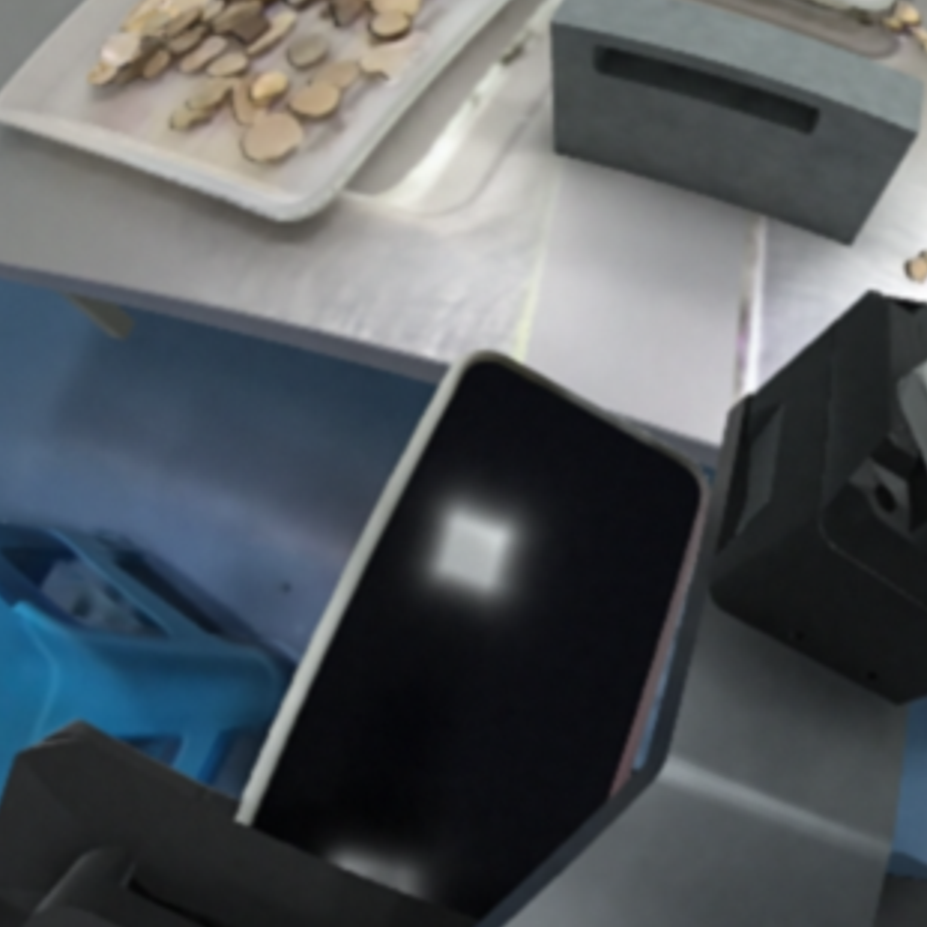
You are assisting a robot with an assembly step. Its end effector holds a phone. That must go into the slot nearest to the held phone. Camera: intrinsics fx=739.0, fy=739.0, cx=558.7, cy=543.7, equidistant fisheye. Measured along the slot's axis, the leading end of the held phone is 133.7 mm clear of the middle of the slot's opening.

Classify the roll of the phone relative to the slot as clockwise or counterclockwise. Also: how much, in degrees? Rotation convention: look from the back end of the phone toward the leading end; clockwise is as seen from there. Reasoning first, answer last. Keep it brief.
Across its leading end, its midline runs from (483, 353) to (695, 471)
Matched to the slot, that would run from (478, 375) to (711, 453)
So it's rolled about 19° clockwise
Answer: 19° clockwise
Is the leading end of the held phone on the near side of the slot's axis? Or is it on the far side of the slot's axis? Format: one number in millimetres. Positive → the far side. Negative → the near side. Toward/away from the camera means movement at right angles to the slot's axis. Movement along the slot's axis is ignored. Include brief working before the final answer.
Leading end at (593, 412), slot at (704, 86)
Gap along the axis ≈ 133.7 mm
Pushed straight in, it lands at (711, 89)
Its miss has a component of 0.2 px to the far side
Scale that way ≈ 1.93 px/mm
Offset = 0.2 / 1.93 = 0.1 mm
Answer: +0.1
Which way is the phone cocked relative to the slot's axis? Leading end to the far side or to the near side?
far side
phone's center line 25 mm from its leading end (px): (563, 486)
